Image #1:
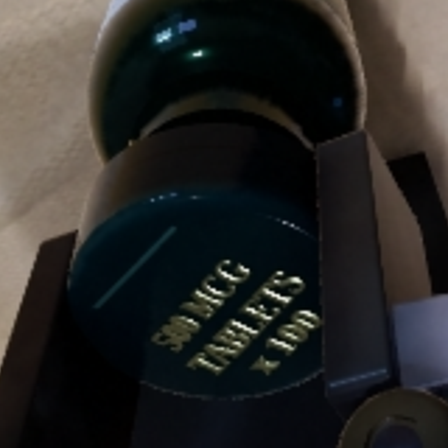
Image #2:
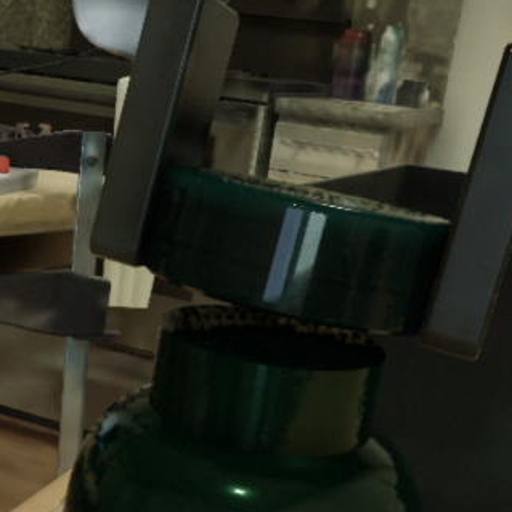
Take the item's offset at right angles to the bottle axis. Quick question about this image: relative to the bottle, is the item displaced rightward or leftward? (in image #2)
It's displaced rightward.

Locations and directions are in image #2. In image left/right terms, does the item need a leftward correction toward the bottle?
Yes

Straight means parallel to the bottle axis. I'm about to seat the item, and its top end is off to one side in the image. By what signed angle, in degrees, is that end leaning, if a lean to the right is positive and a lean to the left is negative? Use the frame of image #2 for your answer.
4°

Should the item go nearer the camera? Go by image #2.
Yes

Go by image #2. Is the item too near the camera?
No

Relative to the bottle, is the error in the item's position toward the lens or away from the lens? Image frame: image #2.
Away from the lens

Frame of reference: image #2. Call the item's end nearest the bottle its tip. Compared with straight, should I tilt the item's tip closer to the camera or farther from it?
Farther from the camera.

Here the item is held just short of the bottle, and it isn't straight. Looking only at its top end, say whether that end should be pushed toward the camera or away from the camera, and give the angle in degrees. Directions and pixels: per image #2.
Toward the camera, 4°

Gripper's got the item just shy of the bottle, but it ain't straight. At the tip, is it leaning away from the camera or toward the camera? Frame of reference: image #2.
Toward
